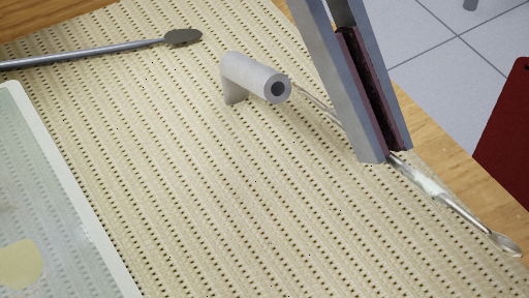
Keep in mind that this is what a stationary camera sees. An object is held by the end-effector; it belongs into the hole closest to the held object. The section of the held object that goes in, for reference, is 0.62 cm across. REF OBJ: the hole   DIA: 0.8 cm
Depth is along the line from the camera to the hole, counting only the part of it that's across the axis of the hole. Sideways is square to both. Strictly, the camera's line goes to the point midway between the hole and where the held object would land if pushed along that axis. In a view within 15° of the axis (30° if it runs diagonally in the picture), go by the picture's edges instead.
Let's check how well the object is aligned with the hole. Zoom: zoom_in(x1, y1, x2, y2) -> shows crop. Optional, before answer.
zoom_in(230, 20, 340, 130)
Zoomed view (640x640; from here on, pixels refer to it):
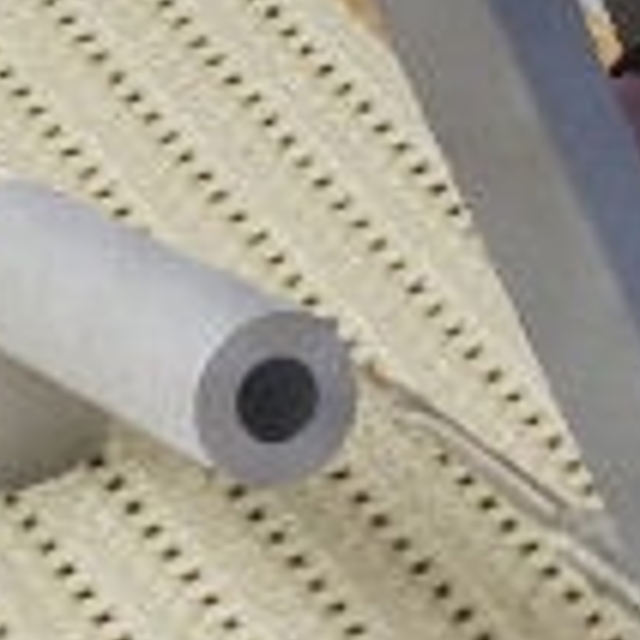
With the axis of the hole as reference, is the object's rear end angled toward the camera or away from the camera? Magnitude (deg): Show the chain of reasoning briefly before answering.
If it were straight, the object would be seen about 29° from end-on
It's seen about 36° from end-on
Its rear end leans 36 - 29 = 7° away from the camera, so its leading end points toward the camera
So: Away, 7 degrees
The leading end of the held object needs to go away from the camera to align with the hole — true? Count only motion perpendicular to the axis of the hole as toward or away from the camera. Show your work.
Leading end at (354, 365), hole at (277, 399)
Gap along the axis ≈ 20.3 mm
Pushed straight in, it lands at (253, 315)
Its miss has a component of 60.0 px toward the camera
Scale that way ≈ 10.09 px/mm
Offset = 60.0 / 10.09 = 5.9 mm
So: Yes
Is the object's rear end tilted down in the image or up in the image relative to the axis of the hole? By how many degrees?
Down, 6 degrees
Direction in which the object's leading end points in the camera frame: [-0.45, -0.41, 0.79]
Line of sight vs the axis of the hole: 28 degrees
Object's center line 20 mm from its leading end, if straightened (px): (462, 418)
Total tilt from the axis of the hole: 9 degrees
